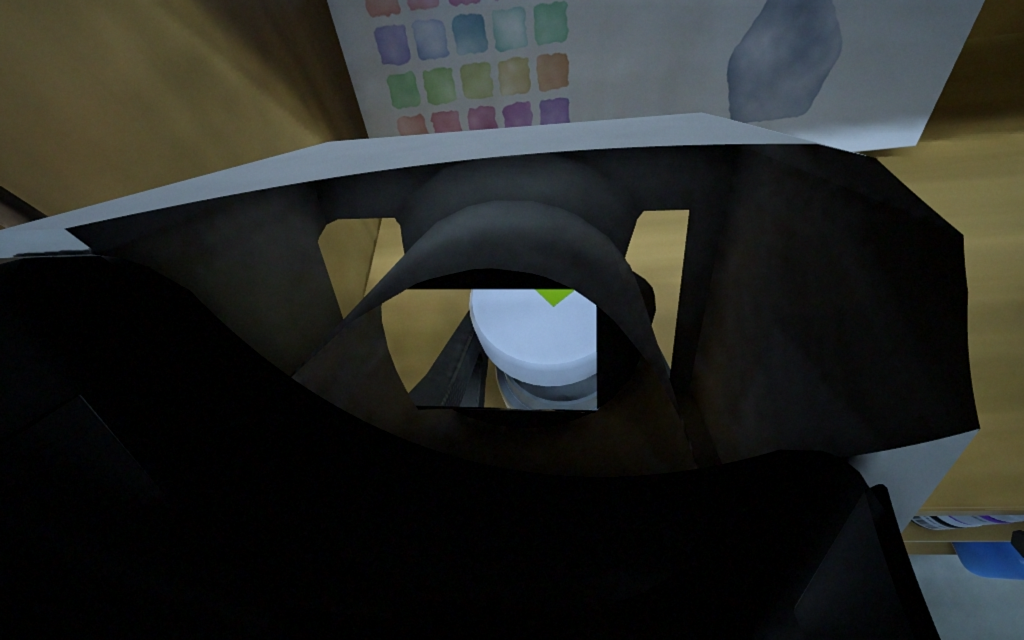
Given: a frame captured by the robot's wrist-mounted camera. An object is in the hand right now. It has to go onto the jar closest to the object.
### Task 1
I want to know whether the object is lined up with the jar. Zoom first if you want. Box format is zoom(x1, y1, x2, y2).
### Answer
zoom(410, 220, 690, 500)
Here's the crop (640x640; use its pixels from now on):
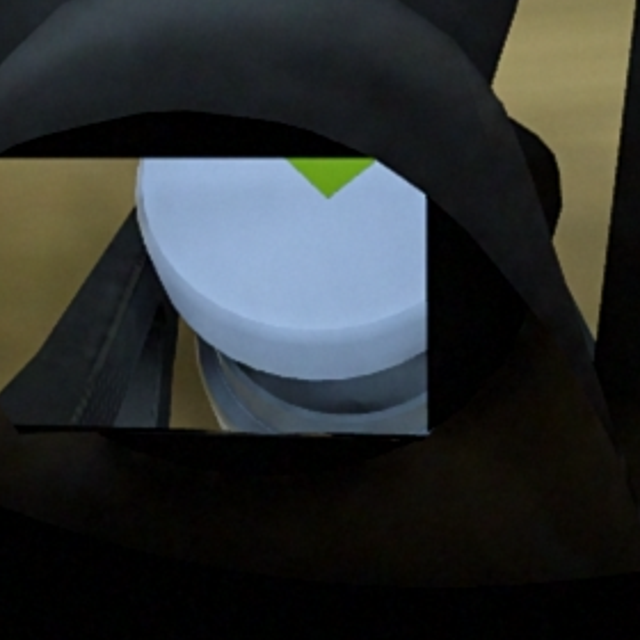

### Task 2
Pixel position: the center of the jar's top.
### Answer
(343, 285)

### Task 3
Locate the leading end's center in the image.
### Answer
(320, 220)

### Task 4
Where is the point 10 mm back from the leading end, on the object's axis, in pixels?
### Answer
(317, 181)

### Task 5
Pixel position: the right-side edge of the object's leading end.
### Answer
(494, 211)

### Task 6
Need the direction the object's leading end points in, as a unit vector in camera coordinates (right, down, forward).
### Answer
[0.12, 0.48, 0.87]

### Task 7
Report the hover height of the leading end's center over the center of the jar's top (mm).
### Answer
10.8 mm

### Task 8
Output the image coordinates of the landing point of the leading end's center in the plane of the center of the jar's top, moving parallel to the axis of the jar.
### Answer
(323, 257)

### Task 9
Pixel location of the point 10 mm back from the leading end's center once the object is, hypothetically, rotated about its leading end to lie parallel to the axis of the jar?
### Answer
(317, 180)

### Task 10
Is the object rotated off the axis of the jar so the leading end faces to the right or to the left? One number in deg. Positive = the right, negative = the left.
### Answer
0

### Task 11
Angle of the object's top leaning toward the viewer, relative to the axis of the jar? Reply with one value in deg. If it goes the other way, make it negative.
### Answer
2

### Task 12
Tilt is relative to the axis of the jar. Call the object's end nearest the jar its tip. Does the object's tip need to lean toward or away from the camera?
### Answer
It needs to lean toward the camera.

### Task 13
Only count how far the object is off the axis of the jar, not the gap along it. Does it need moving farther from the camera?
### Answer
No.

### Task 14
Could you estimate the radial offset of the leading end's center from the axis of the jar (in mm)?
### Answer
5.5 mm
